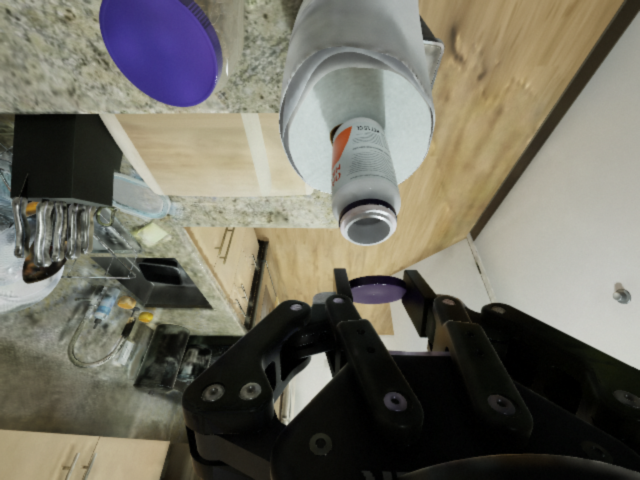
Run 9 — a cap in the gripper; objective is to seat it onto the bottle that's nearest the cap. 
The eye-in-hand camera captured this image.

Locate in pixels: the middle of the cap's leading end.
[374, 287]

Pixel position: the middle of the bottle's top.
[368, 232]

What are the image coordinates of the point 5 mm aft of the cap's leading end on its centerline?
[374, 295]

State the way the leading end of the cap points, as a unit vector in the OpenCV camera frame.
[0.02, -0.87, 0.50]

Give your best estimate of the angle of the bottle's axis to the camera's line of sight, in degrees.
51

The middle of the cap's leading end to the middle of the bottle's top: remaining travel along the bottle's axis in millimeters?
36.7 mm

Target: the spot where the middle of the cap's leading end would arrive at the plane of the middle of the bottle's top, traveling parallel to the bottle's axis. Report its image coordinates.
[369, 239]

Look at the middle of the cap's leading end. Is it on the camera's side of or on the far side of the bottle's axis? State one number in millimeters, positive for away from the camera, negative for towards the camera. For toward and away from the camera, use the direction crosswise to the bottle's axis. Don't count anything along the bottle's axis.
8.1

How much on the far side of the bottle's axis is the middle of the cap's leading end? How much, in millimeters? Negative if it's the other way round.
8.1

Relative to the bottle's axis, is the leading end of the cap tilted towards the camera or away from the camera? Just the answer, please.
towards

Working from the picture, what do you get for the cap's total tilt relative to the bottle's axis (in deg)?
8
